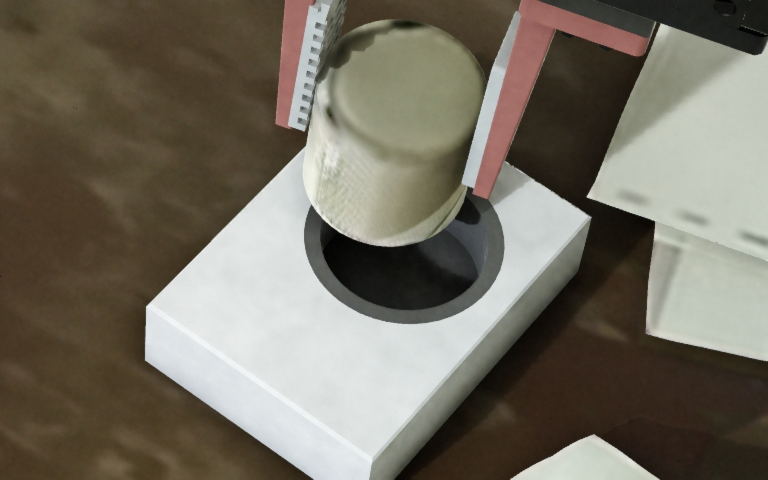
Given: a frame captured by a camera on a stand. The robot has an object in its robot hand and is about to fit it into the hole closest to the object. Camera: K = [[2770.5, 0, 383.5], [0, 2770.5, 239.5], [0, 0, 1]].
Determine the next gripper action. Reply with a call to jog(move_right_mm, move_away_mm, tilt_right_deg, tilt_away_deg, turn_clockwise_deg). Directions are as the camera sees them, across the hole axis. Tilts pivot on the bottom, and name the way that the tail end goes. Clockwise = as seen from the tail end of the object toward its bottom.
jog(6.6, -11.8, -2, 3, 0)
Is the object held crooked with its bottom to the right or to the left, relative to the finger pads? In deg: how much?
0°
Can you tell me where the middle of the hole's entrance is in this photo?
(404,239)
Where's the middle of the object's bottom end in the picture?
(384,179)
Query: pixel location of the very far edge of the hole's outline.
(414,171)
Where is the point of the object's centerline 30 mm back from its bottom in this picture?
(399,106)
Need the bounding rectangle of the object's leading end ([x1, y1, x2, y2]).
[302, 110, 465, 250]
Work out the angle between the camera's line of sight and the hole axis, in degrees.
35°
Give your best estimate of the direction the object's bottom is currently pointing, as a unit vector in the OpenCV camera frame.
[-0.11, 0.52, 0.85]
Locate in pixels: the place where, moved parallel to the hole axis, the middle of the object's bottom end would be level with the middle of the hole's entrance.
(382,193)
